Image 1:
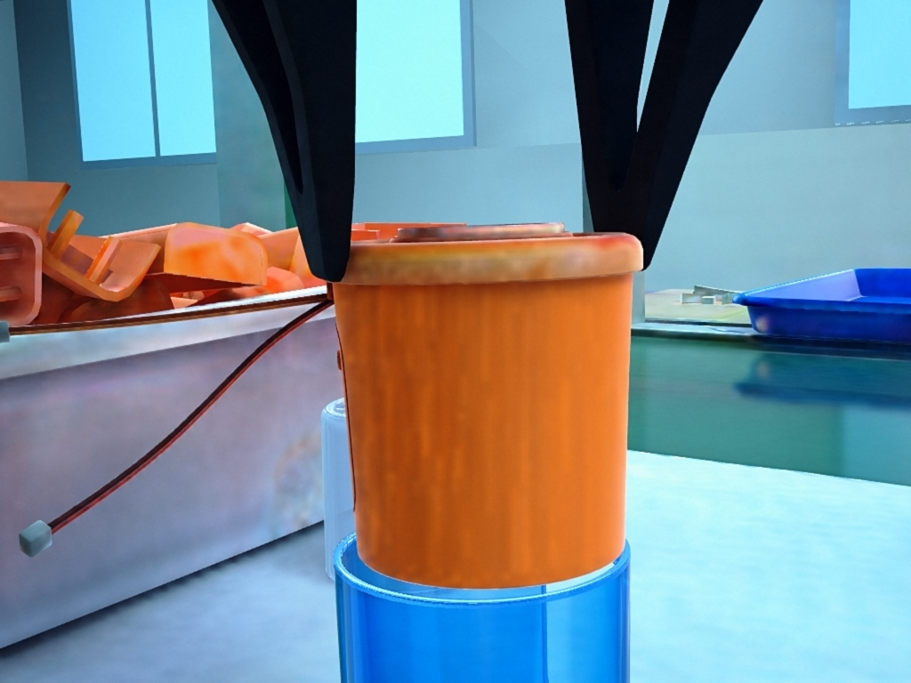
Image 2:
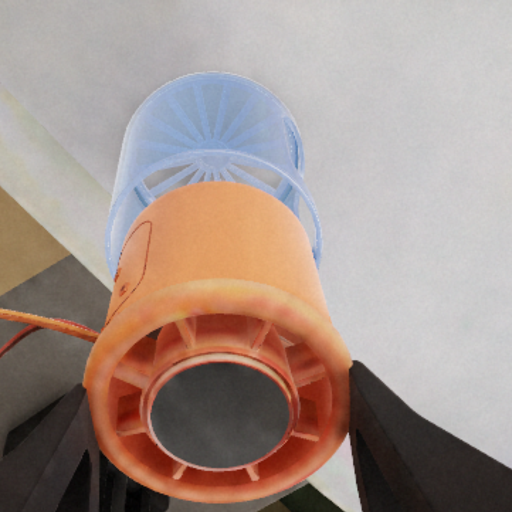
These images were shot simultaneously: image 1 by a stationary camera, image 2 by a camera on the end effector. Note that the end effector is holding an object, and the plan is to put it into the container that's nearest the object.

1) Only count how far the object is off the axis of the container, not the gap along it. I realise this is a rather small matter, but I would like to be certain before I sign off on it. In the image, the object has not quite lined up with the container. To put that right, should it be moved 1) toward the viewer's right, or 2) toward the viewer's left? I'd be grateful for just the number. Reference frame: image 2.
2
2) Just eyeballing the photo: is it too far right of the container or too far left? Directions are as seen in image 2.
It's too far right.
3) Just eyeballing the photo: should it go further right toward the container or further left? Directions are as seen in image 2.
It should go further left.
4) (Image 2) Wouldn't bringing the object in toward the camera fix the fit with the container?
Yes
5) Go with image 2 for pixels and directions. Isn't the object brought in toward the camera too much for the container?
No
